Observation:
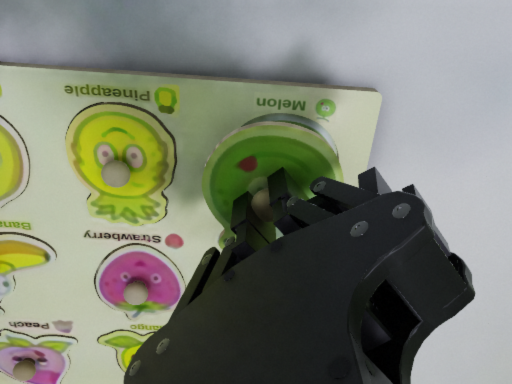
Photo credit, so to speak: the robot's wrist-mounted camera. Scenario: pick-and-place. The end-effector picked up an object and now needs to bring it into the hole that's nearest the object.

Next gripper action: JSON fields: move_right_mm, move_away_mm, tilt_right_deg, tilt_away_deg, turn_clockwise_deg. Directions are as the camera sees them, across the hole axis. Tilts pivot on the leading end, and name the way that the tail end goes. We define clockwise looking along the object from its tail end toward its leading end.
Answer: {"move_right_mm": 4.3, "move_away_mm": 9.4, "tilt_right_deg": 0, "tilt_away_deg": -1, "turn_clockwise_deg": 0}
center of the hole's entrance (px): [280, 178]
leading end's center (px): [272, 198]
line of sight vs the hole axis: 27 degrees
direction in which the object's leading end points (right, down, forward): [0.00, -0.48, 0.87]
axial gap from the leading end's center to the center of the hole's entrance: 35.1 mm
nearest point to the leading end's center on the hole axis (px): [285, 216]
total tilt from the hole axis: 1 degree
